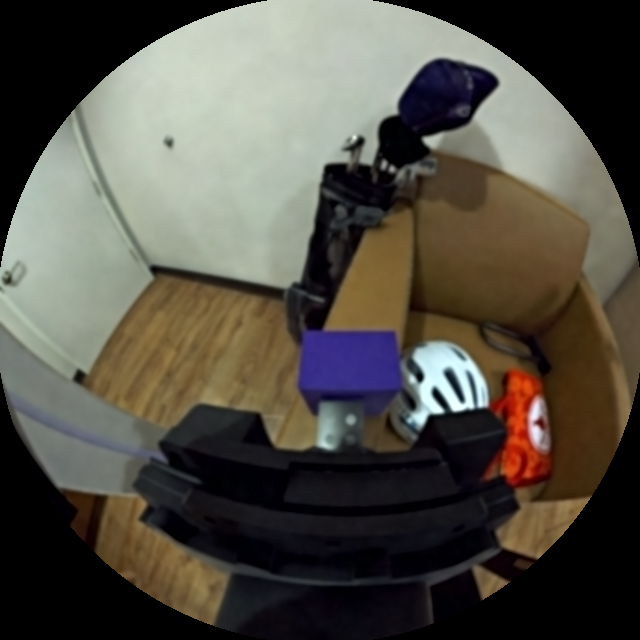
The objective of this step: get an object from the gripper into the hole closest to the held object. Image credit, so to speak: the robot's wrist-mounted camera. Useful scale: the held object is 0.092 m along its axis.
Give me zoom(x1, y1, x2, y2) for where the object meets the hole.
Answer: zoom(310, 380, 410, 480)
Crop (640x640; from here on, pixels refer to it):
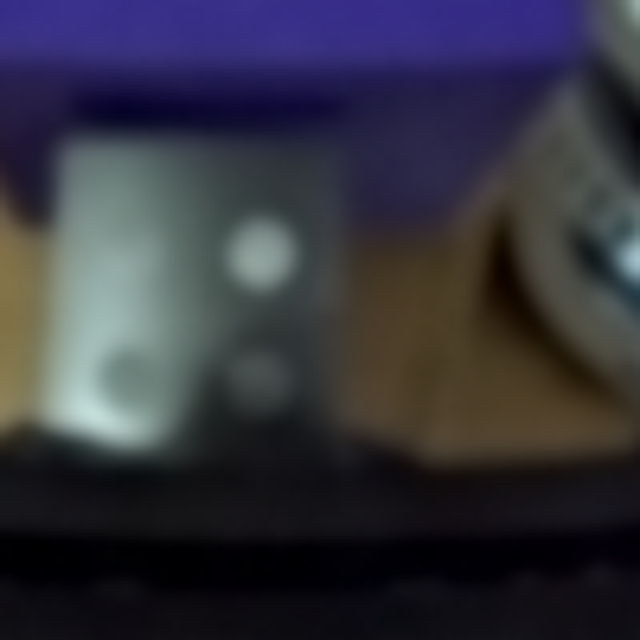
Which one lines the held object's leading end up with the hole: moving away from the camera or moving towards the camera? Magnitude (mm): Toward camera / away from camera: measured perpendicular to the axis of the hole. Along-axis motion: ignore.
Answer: Can't tell exactly from this view: probably between 12.0 mm towards and 1.0 mm towards. I'd look again from closer, or from another side.
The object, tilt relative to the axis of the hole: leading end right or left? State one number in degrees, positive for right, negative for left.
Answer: 0
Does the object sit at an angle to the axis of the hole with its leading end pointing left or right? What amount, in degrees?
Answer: 0°
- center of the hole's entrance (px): (209, 107)
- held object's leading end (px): (201, 144)
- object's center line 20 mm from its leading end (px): (195, 310)
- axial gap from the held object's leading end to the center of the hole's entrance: 3.5 mm
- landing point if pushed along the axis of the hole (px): (201, 116)
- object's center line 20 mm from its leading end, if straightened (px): (196, 311)
